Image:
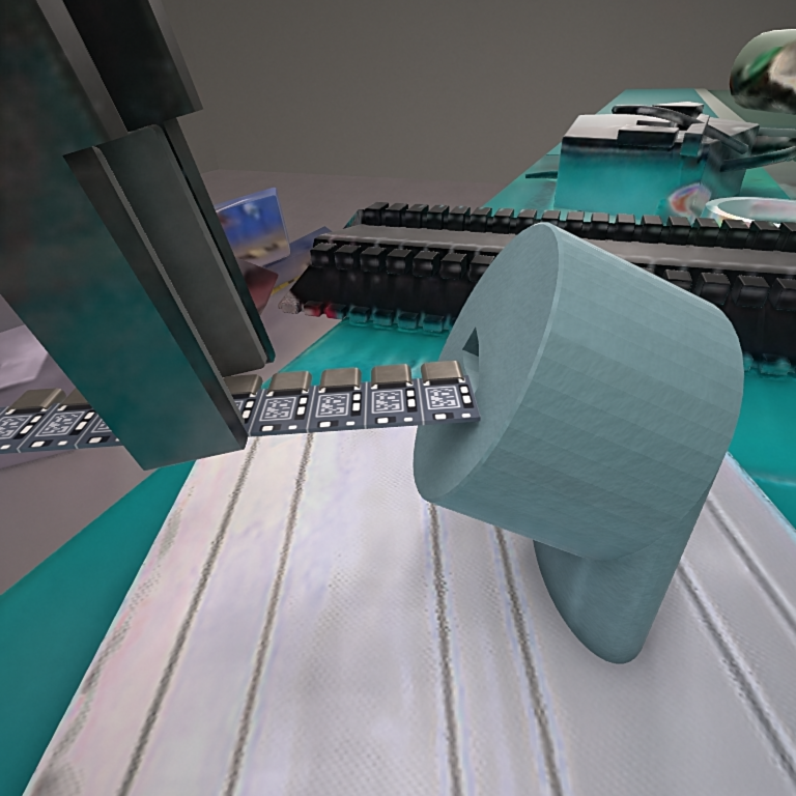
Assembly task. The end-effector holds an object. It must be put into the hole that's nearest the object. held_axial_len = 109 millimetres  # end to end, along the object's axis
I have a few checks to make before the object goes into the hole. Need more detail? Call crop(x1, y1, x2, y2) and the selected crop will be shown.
crop(190, 120, 610, 540)
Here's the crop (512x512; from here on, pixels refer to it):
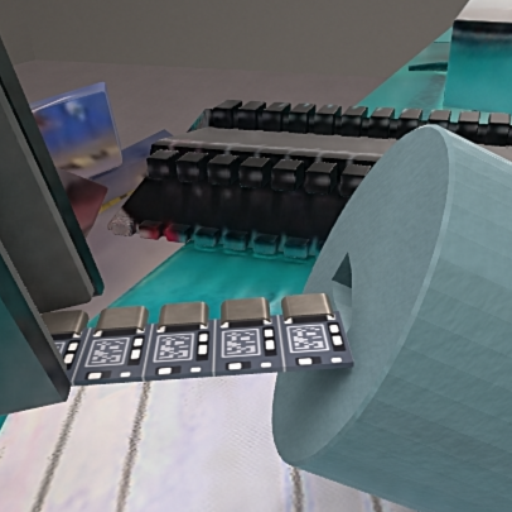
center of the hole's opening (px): (343, 294)
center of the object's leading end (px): (344, 329)
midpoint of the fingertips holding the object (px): (33, 344)
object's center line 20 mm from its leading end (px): (225, 338)
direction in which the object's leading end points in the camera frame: [1.00, -0.08, 0.01]
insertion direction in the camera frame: [0.91, 0.36, 0.18]
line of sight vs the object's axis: 81.1°
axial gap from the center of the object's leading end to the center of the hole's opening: 0.11 cm
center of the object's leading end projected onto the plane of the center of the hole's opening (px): (350, 331)
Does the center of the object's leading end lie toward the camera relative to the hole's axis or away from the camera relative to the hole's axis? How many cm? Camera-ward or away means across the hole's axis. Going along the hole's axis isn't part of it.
toward, 1.18 cm
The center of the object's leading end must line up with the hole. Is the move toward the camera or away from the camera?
away
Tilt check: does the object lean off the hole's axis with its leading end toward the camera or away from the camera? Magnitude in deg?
toward, 7.3°
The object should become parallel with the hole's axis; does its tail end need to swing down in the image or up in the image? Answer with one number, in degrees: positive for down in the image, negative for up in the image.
-26.9
